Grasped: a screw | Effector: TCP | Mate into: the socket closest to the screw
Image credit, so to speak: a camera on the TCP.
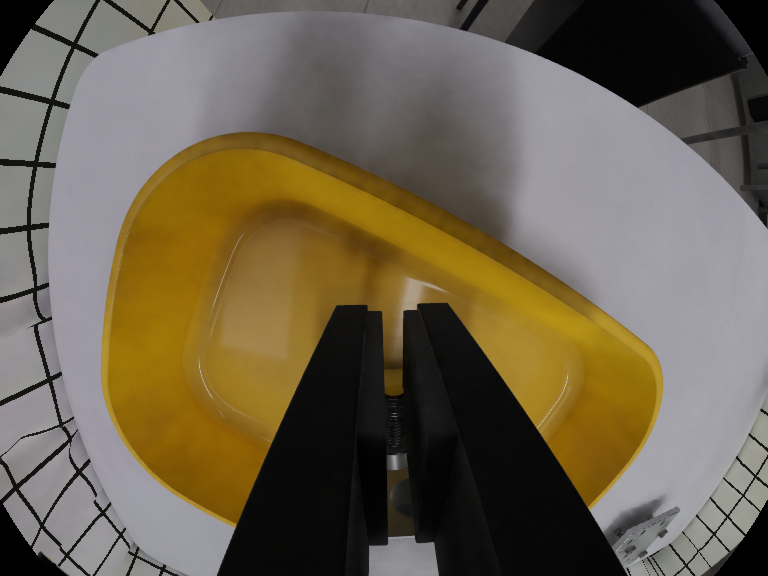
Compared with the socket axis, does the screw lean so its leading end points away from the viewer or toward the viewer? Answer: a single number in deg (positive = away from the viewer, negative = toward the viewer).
0
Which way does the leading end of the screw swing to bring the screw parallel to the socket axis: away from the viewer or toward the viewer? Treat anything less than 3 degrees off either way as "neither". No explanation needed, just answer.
neither
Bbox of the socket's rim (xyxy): [390, 477, 447, 518]
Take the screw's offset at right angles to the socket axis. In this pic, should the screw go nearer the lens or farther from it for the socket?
Nearer
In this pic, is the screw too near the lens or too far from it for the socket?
Too far
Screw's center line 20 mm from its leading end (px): x=393, y=393
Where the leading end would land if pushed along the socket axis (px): x=392, y=490
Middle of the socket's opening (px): x=418, y=496
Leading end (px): x=394, y=459
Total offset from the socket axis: 7 mm
